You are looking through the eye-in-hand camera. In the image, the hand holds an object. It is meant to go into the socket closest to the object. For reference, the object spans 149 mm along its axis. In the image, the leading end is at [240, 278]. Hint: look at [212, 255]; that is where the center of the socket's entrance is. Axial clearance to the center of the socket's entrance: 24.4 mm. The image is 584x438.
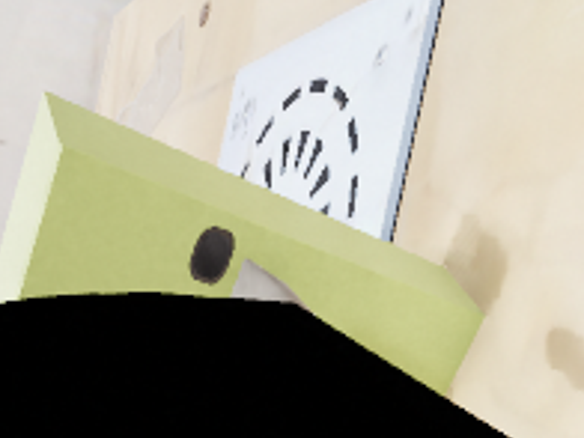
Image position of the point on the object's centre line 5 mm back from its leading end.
[256, 291]
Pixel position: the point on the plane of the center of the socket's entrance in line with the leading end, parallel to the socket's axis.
[209, 219]
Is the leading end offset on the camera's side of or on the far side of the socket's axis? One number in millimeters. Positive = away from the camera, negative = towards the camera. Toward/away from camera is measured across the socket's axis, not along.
-6.4
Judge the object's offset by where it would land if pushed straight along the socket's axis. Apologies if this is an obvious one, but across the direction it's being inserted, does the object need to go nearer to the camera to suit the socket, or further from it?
further
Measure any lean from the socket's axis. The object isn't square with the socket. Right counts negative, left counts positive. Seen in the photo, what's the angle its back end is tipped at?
-14°
